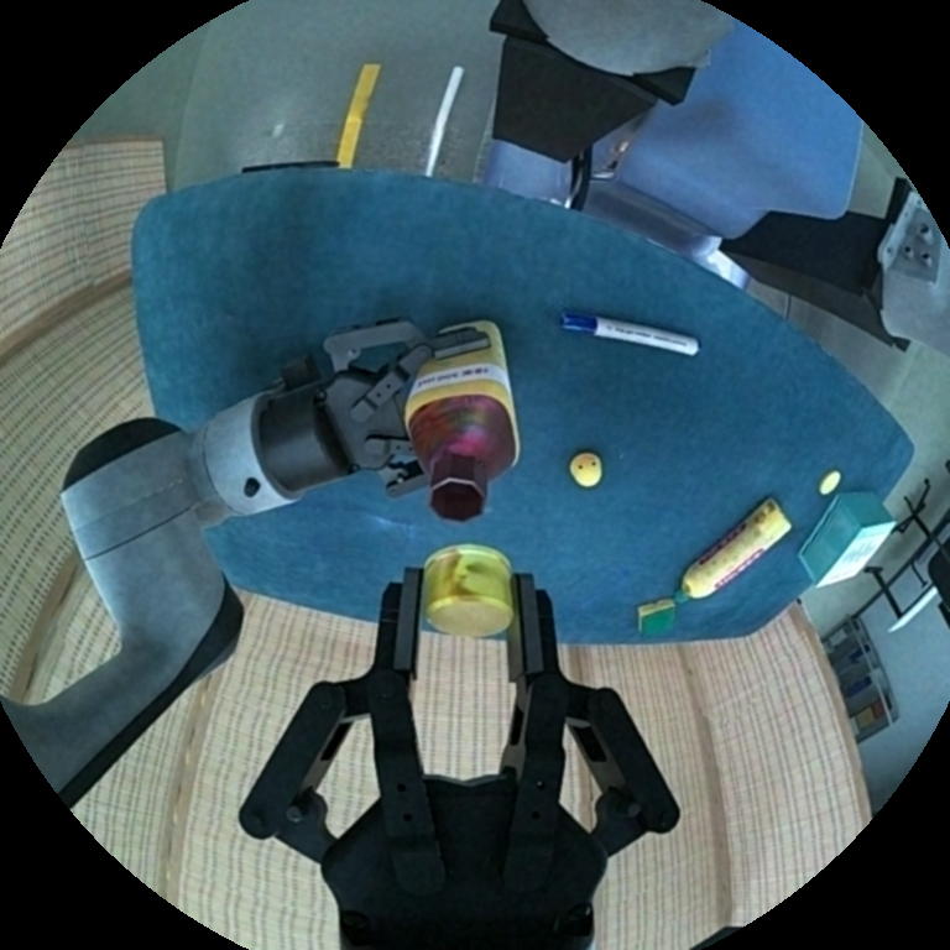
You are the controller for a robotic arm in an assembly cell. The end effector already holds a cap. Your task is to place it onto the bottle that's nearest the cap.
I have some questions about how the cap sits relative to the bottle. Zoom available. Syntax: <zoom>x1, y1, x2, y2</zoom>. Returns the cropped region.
<zoom>390, 440, 600, 650</zoom>
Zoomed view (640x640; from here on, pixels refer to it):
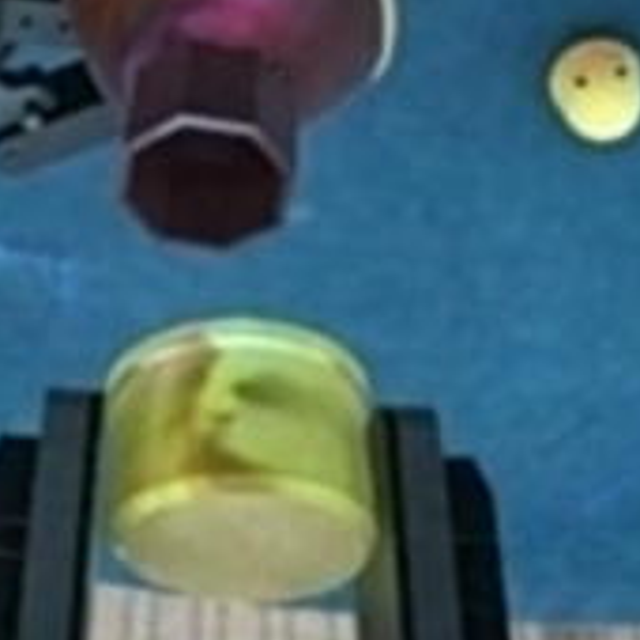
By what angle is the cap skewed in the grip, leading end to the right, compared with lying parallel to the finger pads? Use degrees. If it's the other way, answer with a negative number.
0
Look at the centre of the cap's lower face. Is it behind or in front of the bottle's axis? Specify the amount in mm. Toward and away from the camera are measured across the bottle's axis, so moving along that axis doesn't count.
3 mm behind
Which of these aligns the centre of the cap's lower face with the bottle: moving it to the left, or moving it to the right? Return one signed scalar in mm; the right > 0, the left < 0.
-6
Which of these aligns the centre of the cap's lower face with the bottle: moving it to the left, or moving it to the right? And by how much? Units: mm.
6 mm left
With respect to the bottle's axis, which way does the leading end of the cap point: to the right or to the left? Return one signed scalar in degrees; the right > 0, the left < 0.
-2
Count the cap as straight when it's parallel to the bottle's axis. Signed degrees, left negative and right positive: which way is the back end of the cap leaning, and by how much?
+2°
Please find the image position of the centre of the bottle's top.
[204, 188]
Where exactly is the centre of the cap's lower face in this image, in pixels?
[237, 395]
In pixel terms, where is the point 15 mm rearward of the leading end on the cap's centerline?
[238, 496]
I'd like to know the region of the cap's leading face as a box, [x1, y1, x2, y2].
[107, 315, 366, 461]
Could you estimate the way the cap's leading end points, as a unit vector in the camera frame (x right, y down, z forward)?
[-0.02, -0.64, 0.76]
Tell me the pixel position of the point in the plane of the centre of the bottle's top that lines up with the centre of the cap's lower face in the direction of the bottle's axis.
[244, 206]
